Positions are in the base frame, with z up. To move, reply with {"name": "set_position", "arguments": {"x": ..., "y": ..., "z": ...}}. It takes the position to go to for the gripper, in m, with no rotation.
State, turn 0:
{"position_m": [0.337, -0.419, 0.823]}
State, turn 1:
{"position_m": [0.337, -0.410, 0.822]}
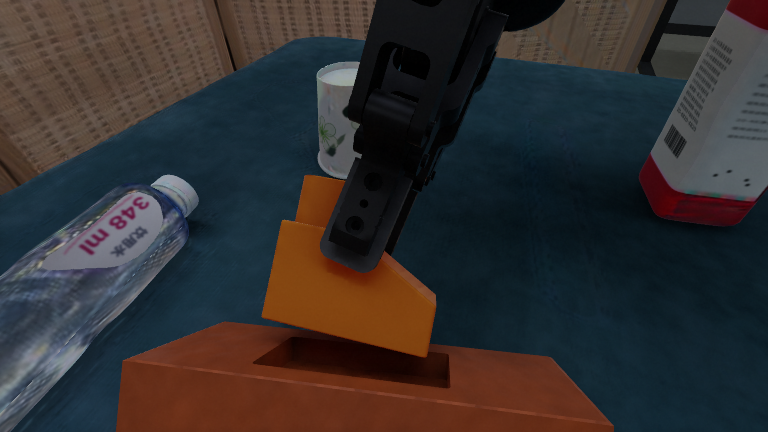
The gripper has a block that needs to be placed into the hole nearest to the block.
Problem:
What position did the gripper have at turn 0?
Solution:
[0.337, -0.419, 0.823]

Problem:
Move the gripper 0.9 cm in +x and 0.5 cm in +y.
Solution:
{"name": "set_position", "arguments": {"x": 0.346, "y": -0.405, "z": 0.822}}
